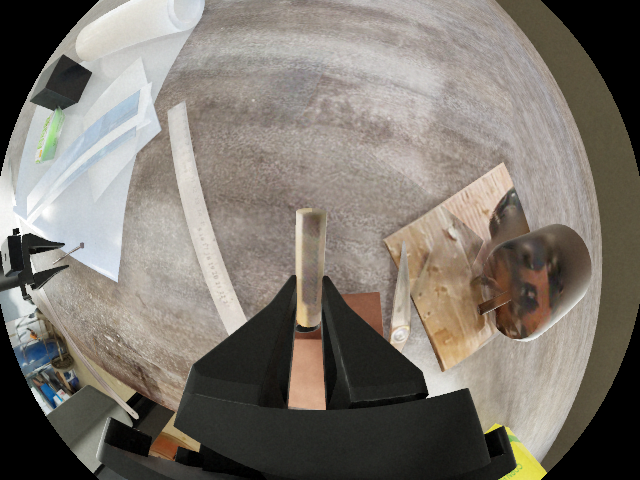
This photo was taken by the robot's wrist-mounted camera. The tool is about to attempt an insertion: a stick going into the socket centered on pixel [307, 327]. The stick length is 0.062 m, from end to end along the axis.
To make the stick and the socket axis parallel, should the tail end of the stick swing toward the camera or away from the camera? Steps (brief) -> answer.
If it were straight, the stick would be seen about 67° from end-on
It's seen about 49° from end-on
Its tail end leans 67 - 49 = 18° toward the camera, so its leading end points away from the camera
Final answer: Away
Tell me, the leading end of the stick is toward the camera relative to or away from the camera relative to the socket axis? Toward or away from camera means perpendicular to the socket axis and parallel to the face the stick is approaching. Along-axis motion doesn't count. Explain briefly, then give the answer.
Leading end at x=308, y=319, socket at x=307, y=327
Gap along the axis ≈ 9.8 mm
Pushed straight in, it lands at x=310, y=334
Its miss has a component of 7.6 px toward the camera
Scale that way ≈ 0.71 px/mm
Offset = 7.6 / 0.71 = 10.7 mm
Final answer: Toward
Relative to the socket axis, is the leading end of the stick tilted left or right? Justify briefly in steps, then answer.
Leading end at x=308, y=319
50 mm back along its center line: x=310, y=236
If it were straight, that would be at x=297, y=231
The difference has a component of 11.4 px right
At about 2.01 px/mm, that's 11.4 / 2.01 = 5.7 mm
Its tail end leans asin(5.7 / 50) = 7° that way, so its leading end points left
Final answer: Left
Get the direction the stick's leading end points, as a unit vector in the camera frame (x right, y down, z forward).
[-0.04, 0.93, 0.36]
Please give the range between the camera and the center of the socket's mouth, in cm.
14.4 cm
